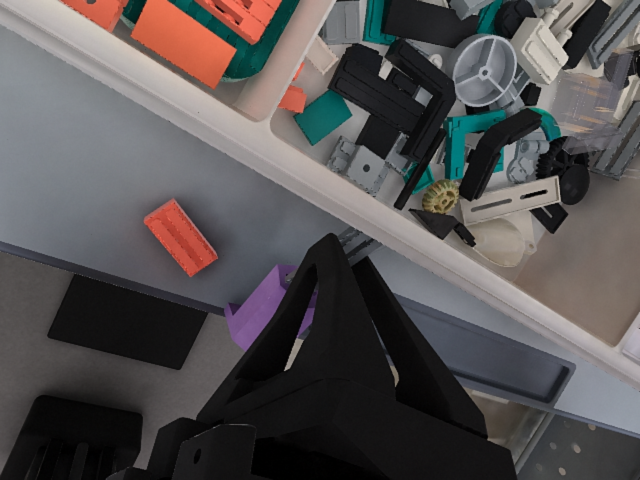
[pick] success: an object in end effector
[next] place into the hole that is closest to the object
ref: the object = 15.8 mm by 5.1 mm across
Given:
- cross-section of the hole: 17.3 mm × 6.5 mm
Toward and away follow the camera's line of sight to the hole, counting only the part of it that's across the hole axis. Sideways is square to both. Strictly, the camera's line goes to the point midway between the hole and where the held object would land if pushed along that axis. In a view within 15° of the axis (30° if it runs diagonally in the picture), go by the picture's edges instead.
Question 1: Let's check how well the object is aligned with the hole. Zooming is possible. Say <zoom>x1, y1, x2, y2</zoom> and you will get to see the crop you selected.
<zoom>260, 190, 400, 330</zoom>
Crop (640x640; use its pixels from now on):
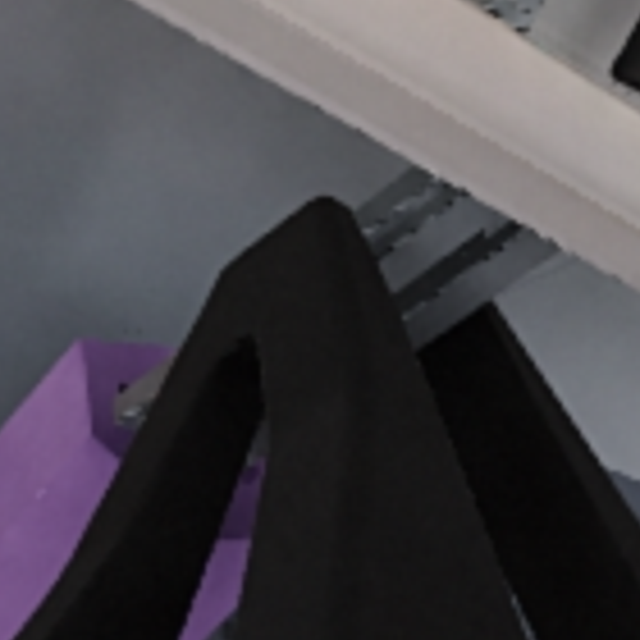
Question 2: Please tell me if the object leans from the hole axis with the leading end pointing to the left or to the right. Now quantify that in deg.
9° left
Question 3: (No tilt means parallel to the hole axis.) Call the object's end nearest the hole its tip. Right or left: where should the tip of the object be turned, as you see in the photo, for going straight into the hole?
right
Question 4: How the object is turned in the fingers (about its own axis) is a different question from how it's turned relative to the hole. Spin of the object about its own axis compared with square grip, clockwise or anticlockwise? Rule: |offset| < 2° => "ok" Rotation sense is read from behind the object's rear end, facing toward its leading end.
Anticlockwise
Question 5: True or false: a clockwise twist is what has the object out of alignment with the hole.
False
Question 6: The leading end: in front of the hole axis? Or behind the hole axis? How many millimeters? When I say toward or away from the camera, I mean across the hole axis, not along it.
4.7 mm in front
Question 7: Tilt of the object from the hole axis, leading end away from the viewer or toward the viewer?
Away
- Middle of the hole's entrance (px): (191, 437)
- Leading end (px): (179, 440)
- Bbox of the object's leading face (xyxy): [113, 398, 241, 475]
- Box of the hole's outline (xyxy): [119, 383, 259, 484]
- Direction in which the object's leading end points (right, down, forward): [-0.64, 0.52, 0.56]
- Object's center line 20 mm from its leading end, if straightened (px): (307, 299)
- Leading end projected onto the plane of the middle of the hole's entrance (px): (171, 449)
